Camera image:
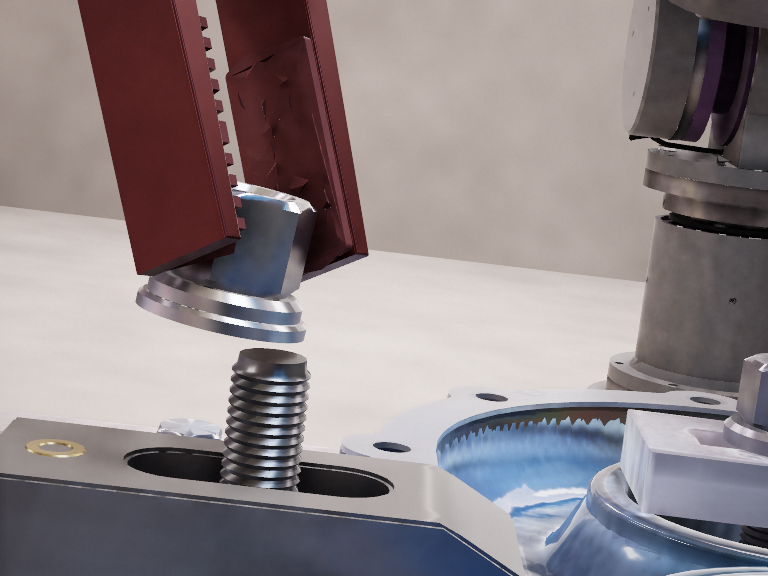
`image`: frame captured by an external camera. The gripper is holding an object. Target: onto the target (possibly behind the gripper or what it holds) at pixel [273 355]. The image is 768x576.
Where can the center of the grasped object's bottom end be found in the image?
(220, 319)

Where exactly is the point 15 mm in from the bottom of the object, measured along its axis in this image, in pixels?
(238, 241)

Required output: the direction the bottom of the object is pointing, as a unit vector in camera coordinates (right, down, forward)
[-0.24, 0.97, 0.11]

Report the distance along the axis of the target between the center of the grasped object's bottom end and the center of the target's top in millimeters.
4.7 mm

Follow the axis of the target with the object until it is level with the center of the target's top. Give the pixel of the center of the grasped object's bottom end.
(217, 344)

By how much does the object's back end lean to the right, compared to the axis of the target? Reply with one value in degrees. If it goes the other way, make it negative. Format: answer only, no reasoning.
7

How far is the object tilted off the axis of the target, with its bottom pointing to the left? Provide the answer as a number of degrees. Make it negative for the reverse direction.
7

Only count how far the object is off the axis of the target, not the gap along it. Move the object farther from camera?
No

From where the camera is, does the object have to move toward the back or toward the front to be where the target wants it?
front

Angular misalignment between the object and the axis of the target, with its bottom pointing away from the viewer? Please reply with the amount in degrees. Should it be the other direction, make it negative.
-3

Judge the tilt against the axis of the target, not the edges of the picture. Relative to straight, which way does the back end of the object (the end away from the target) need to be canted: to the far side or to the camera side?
Camera side

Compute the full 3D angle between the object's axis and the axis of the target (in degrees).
7
